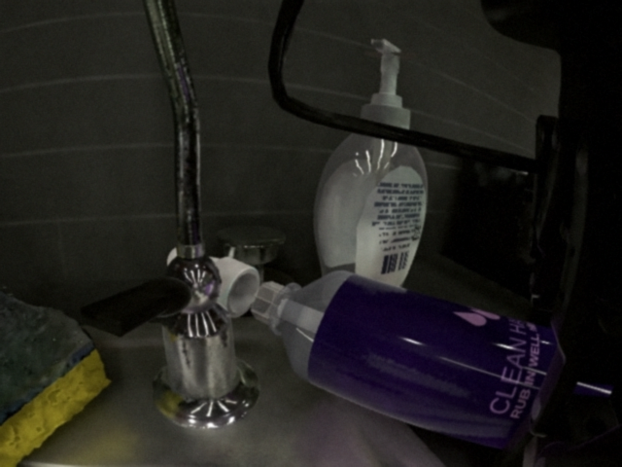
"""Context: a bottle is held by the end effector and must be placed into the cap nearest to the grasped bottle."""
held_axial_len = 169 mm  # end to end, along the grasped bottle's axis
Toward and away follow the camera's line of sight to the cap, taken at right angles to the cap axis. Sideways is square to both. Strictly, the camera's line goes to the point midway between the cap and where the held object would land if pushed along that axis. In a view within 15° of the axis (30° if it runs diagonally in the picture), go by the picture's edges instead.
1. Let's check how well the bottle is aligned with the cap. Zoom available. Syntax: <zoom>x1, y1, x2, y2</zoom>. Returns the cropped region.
<zoom>160, 190, 380, 410</zoom>
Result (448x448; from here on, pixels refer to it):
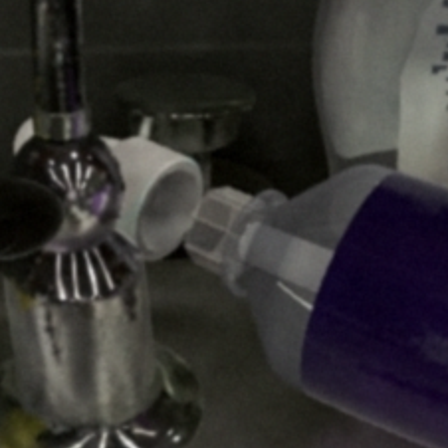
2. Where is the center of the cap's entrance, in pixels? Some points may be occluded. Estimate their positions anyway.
(170, 210)
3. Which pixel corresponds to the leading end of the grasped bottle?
(210, 224)
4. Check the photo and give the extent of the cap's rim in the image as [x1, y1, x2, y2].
[140, 168, 197, 250]
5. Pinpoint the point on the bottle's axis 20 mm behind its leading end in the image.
(286, 257)
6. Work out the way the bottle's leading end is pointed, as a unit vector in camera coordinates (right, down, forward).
[-0.86, -0.23, 0.46]
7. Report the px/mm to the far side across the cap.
2.4
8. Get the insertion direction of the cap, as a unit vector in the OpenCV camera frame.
[-0.86, -0.26, 0.43]
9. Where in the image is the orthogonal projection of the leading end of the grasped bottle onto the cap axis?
(203, 226)
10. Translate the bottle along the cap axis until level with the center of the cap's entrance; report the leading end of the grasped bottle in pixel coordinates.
(178, 209)
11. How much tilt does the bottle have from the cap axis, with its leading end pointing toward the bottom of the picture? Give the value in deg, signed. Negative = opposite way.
0.9
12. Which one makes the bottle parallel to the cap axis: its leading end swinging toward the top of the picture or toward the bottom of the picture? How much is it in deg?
0.9 deg up
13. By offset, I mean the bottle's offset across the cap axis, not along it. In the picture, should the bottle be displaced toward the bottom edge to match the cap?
Yes
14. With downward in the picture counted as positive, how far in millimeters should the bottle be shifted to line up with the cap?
+1 mm
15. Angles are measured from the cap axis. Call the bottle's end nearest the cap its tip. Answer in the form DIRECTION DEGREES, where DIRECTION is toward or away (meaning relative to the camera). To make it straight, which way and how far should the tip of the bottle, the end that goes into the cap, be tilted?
toward 2.0
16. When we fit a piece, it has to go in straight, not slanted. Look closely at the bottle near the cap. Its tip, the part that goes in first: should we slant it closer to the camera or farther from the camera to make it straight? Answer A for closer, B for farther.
A
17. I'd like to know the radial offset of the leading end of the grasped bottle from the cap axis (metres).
0.003
